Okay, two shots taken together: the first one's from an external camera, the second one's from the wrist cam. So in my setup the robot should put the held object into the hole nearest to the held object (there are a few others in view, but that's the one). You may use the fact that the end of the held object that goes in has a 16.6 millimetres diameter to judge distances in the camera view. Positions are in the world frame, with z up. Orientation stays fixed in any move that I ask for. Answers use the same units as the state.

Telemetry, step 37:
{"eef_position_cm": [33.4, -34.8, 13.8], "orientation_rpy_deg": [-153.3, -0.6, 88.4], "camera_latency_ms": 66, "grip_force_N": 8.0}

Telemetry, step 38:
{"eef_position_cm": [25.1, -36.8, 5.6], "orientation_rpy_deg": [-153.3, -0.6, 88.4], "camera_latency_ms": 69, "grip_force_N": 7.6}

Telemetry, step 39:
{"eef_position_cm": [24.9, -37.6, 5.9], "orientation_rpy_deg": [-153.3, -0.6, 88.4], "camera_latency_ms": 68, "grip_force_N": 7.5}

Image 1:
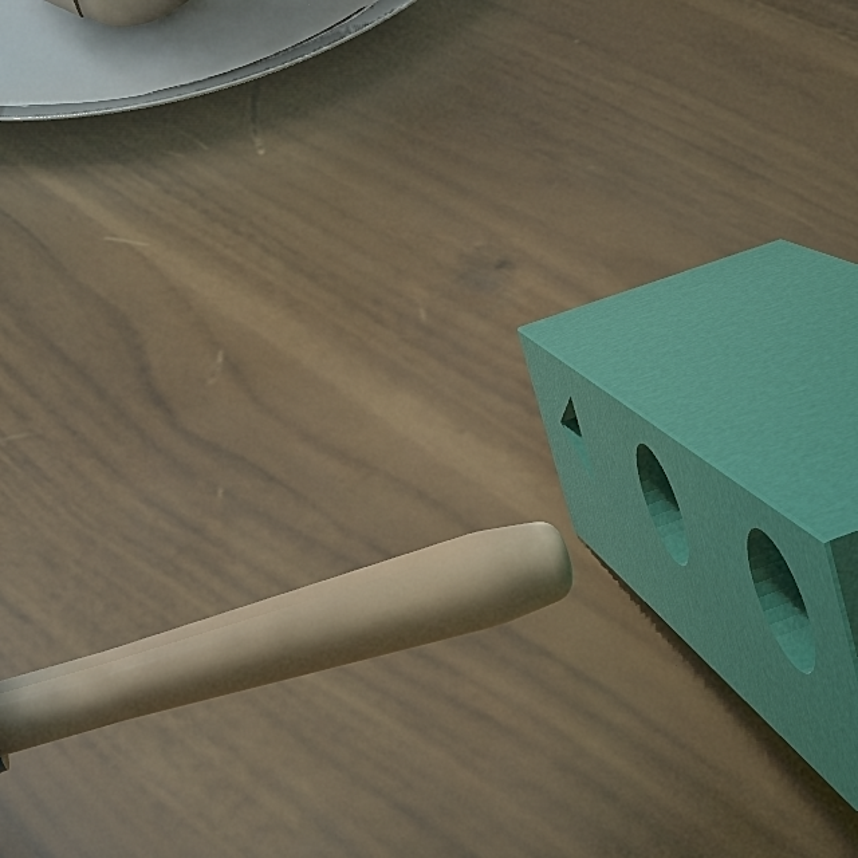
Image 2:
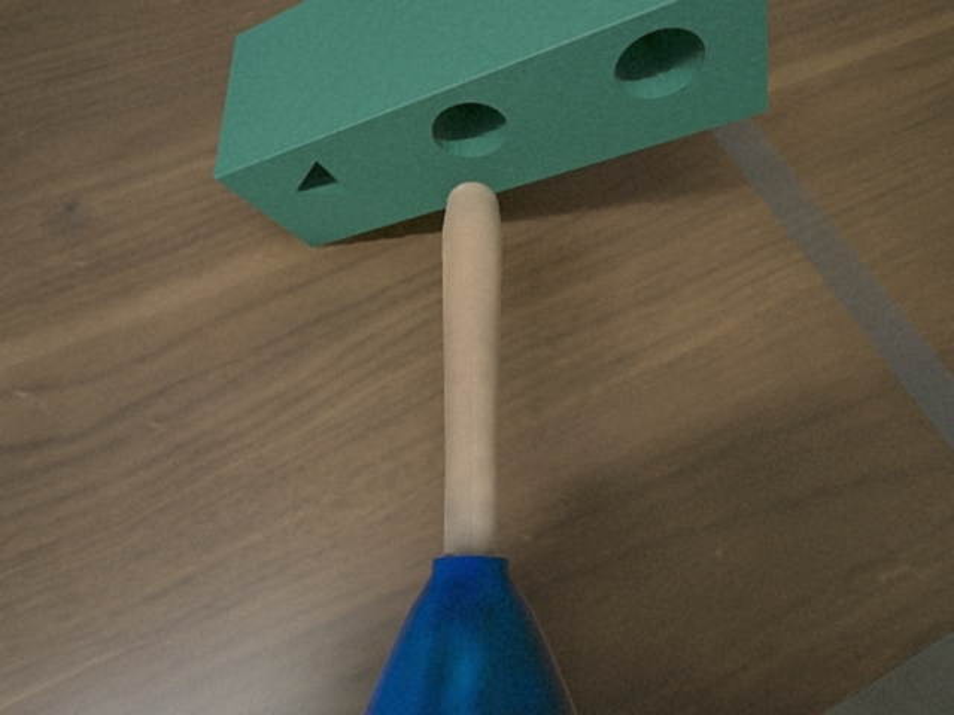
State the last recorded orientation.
[-153.3, -0.6, 88.4]

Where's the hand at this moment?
[24.9, -37.6, 5.9]

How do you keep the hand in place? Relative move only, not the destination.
[0.0, 0.0, 0.0]
